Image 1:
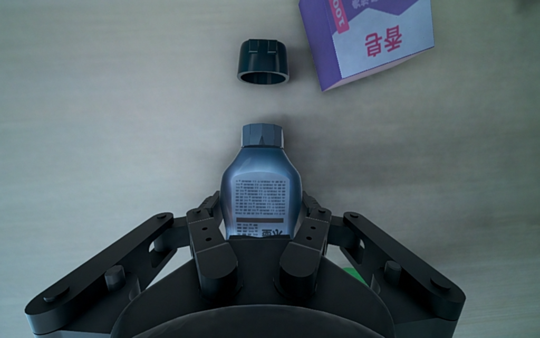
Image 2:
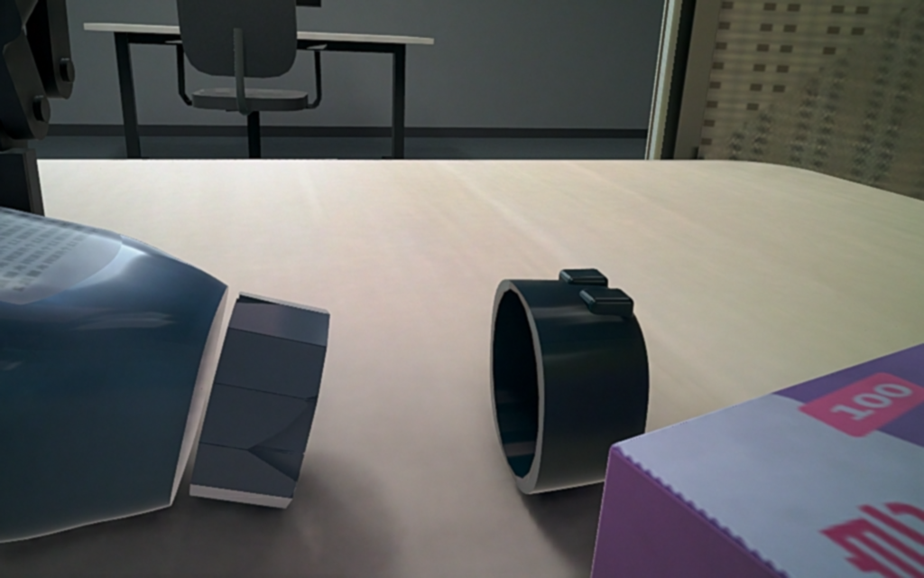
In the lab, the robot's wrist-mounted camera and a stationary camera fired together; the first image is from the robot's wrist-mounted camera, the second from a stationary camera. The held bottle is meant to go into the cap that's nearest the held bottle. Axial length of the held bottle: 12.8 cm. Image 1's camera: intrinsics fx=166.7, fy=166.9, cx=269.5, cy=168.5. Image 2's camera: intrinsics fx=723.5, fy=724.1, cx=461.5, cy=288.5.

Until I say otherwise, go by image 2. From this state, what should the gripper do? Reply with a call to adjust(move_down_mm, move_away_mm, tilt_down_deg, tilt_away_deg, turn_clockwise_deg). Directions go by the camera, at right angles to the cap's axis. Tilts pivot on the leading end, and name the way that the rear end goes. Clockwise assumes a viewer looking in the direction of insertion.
adjust(-2.2, -1.4, 14, 7, 0)
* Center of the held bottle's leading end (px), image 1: (262, 129)
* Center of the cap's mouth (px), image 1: (263, 79)
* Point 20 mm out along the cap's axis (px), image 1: (263, 106)
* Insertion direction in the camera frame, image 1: [0.02, -0.97, -0.24]
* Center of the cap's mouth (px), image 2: (512, 382)
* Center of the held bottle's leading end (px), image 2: (307, 405)
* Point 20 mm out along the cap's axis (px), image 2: (405, 388)
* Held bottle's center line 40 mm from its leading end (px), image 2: (65, 361)
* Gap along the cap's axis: 37.4 mm
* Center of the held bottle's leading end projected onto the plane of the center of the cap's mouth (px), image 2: (511, 394)
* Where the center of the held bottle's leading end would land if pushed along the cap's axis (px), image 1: (263, 79)
